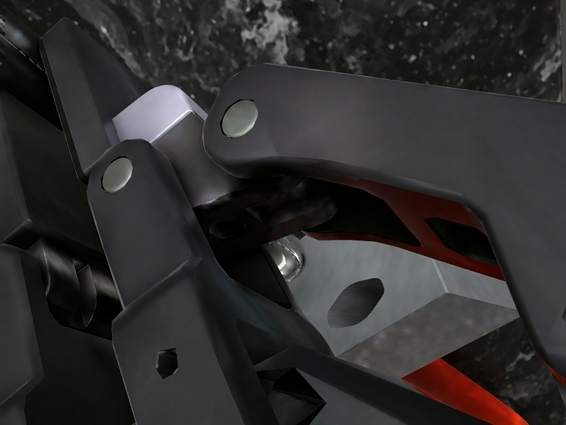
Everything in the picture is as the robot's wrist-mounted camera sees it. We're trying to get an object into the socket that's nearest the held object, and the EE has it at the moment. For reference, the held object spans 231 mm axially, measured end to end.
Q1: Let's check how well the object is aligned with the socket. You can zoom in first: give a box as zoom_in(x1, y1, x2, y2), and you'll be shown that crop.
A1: zoom_in(240, 190, 440, 390)
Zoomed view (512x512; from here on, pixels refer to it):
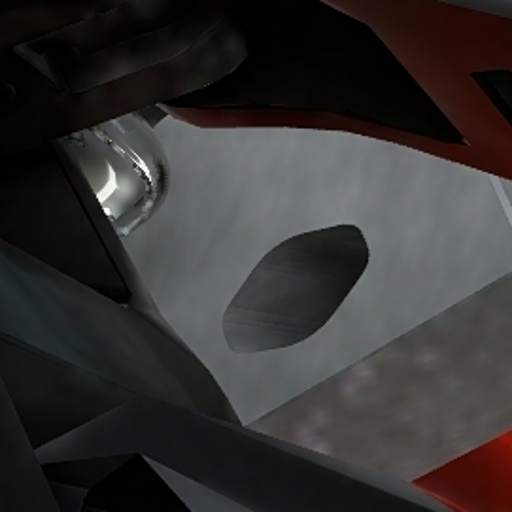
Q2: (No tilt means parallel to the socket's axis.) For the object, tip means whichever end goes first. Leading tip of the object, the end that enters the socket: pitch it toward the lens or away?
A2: Toward the lens
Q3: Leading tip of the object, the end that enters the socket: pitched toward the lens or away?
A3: Away
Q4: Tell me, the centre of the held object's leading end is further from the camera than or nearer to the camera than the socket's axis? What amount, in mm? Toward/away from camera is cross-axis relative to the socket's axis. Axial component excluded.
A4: Further, 11.3 mm
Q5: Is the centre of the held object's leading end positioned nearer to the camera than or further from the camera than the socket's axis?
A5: Further
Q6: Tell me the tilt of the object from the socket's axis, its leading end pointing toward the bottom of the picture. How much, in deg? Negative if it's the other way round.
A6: 16
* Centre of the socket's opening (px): (292, 290)
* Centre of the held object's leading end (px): (124, 223)
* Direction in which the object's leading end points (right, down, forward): [0.51, 0.47, 0.72]
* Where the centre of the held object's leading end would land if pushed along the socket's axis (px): (227, 245)
